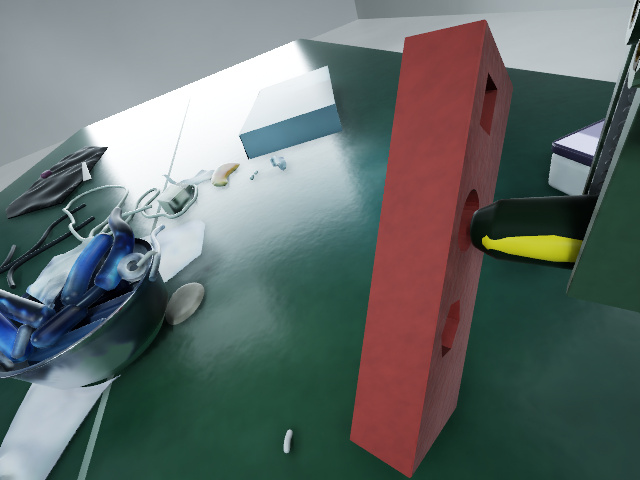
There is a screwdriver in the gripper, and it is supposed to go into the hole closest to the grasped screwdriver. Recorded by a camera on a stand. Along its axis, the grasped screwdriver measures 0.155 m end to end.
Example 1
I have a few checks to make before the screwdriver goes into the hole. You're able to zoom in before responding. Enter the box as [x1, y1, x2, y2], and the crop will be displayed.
[430, 130, 610, 310]
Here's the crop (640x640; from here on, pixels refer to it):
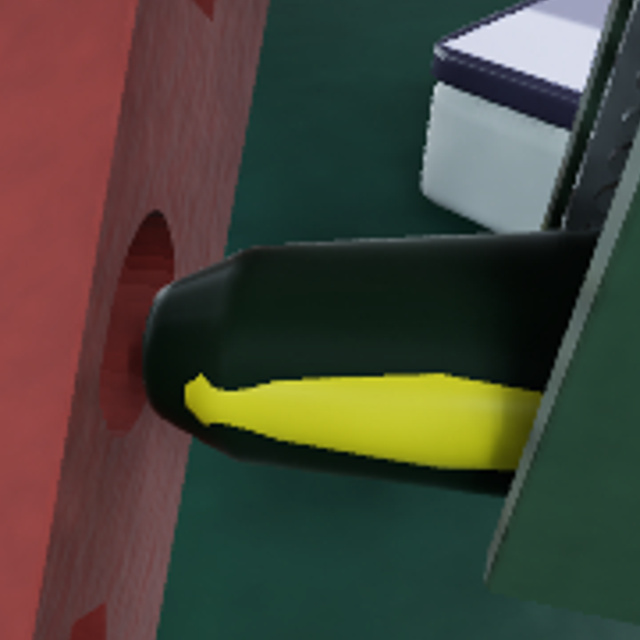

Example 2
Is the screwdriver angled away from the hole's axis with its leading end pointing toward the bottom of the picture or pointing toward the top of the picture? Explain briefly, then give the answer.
Leading end at (148, 350)
30 mm back along its center line: (484, 364)
If it were straight, that would be at (481, 394)
The difference has a component of 30.5 px toward the top of the picture
At about 10.58 px/mm, that's 30.5 / 10.58 = 2.9 mm
Its tail end leans asin(2.9 / 30) = 6° that way, so its leading end points toward the bottom of the picture
Final answer: down

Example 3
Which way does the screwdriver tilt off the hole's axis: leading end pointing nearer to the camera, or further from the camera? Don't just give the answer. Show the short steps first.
If it were straight, the screwdriver would be seen about 78° from end-on
It's seen about 74° from end-on
Its tail end leans 78 - 74 = 4° nearer to the camera, so its leading end points further from the camera
Final answer: further
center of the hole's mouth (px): (139, 326)
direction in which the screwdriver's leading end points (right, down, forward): [-0.75, -0.07, 0.66]
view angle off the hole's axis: 77°
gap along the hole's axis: 1.1 mm
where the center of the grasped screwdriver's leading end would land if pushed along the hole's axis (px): (138, 348)
